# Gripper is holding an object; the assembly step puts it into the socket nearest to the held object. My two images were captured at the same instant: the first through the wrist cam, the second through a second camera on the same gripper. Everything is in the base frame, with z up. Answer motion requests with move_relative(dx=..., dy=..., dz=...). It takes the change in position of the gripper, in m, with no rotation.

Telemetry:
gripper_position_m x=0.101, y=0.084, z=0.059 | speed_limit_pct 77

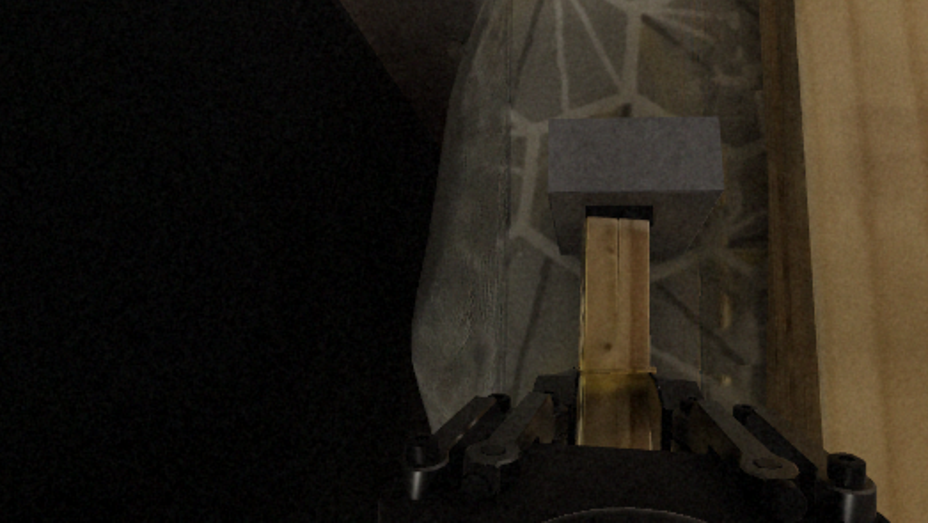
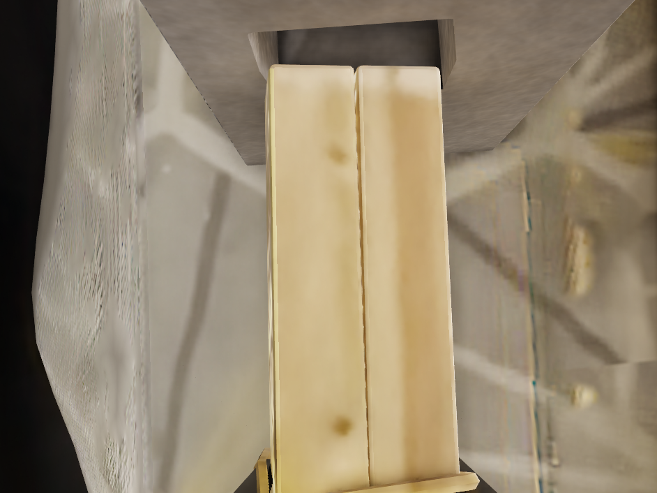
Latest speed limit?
77%
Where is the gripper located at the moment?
x=0.101, y=0.084, z=0.059
